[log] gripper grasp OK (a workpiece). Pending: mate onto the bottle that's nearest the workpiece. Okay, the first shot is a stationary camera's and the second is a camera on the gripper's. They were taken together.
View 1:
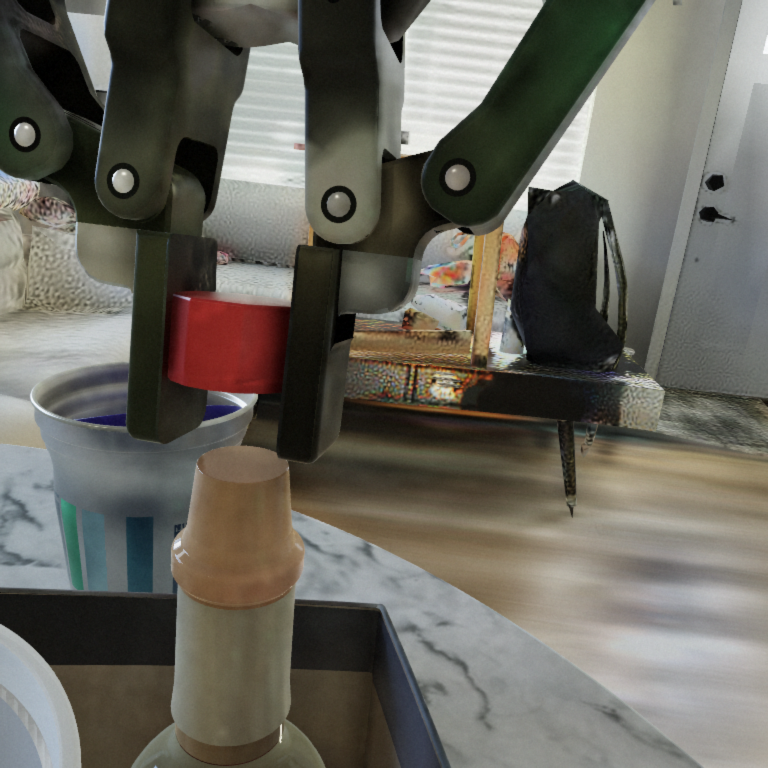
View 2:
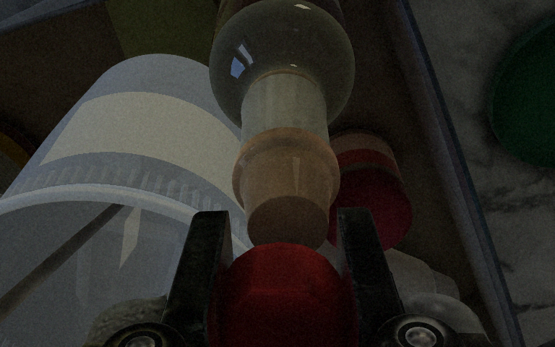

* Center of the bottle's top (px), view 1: (243, 463)
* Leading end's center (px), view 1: (234, 380)
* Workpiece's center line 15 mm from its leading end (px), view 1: (241, 298)
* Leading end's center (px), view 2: (281, 294)
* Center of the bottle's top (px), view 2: (287, 229)
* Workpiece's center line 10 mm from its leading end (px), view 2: (282, 328)
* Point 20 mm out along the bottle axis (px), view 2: (290, 294)
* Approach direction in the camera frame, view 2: [-0.01, -0.54, 0.84]
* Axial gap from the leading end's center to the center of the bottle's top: 17.3 mm
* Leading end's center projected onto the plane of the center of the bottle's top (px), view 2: (280, 238)
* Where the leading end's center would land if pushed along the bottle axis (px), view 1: (230, 466)
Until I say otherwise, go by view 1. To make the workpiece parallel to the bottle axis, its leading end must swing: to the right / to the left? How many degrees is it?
Right, 2 degrees
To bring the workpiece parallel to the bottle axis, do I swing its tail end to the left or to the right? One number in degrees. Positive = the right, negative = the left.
-2
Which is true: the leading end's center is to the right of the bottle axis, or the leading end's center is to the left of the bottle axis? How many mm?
Left, 2.4 mm
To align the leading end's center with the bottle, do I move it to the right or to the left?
Right
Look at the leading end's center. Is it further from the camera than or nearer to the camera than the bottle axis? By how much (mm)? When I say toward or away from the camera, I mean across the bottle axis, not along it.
Nearer, 1.8 mm
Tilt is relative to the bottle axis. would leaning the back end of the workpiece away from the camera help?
no
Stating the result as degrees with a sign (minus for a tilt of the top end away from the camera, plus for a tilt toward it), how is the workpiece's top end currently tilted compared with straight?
-8°
